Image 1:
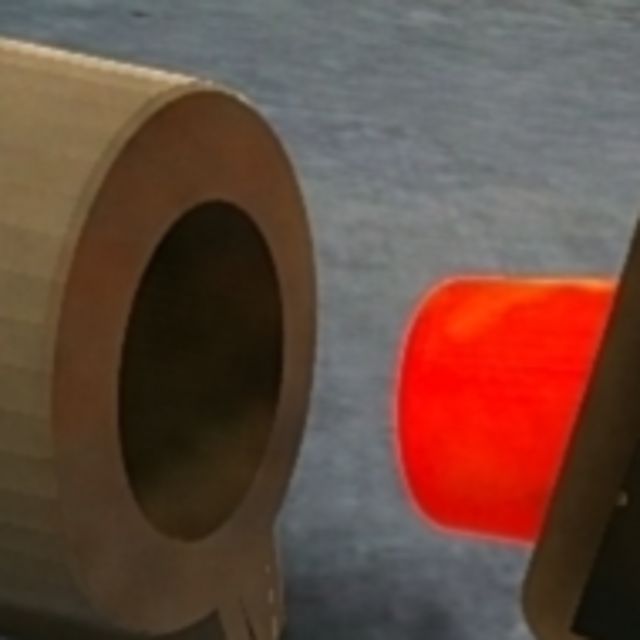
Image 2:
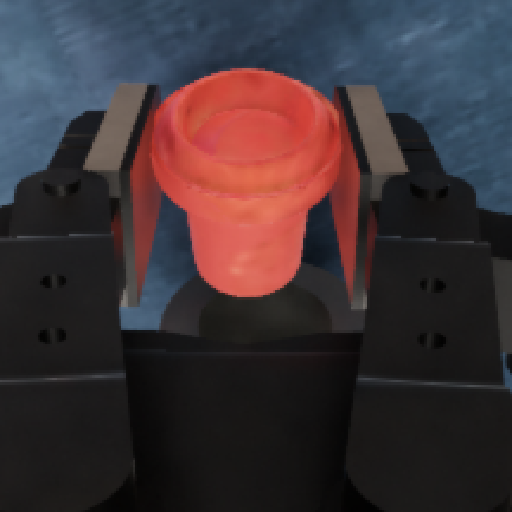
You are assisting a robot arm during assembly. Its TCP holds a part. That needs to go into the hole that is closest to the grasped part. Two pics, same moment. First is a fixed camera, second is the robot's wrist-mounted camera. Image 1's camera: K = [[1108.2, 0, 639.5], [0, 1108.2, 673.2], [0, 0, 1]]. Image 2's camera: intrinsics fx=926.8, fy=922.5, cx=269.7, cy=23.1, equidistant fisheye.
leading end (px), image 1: (432, 405)
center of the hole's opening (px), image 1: (212, 378)
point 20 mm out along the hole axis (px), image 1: (461, 433)
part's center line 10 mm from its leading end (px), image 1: (556, 416)
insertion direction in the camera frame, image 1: [-0.97, -0.22, 0.05]
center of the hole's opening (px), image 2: (265, 324)
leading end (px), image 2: (247, 262)
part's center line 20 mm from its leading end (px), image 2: (246, 184)
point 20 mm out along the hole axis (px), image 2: (264, 247)
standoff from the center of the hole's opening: 16.6 mm
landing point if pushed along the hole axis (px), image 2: (249, 325)
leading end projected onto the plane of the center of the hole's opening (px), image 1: (230, 361)

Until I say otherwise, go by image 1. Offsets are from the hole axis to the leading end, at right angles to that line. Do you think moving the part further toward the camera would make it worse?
No

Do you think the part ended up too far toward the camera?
No

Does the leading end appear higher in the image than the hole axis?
yes

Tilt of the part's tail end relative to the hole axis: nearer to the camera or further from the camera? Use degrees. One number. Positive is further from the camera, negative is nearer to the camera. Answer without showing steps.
-4

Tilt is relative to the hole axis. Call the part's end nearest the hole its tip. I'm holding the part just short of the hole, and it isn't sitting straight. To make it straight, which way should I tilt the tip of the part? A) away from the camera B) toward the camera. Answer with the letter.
B

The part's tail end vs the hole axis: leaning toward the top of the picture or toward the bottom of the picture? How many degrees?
up, 7°

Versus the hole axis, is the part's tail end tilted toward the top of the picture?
yes
